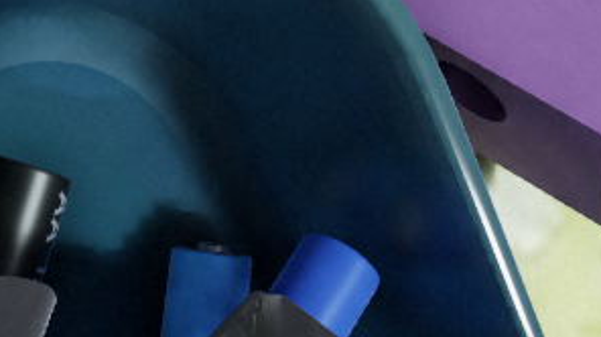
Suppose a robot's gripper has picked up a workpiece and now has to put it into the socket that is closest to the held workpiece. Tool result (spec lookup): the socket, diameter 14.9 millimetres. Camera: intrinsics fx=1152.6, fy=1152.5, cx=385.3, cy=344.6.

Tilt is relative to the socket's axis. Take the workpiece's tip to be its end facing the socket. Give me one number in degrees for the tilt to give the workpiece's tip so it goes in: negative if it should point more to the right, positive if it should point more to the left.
-5°

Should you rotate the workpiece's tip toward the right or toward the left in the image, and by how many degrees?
Toward the right, 5°

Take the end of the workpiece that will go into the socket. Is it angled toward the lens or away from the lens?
Away from the lens

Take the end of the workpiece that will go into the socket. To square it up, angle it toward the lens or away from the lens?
Toward the lens

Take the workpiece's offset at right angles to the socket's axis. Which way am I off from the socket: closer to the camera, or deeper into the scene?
Closer to the camera.

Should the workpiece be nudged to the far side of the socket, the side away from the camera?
Yes

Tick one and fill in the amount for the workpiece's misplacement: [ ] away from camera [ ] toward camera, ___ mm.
Toward camera, 2.1 mm
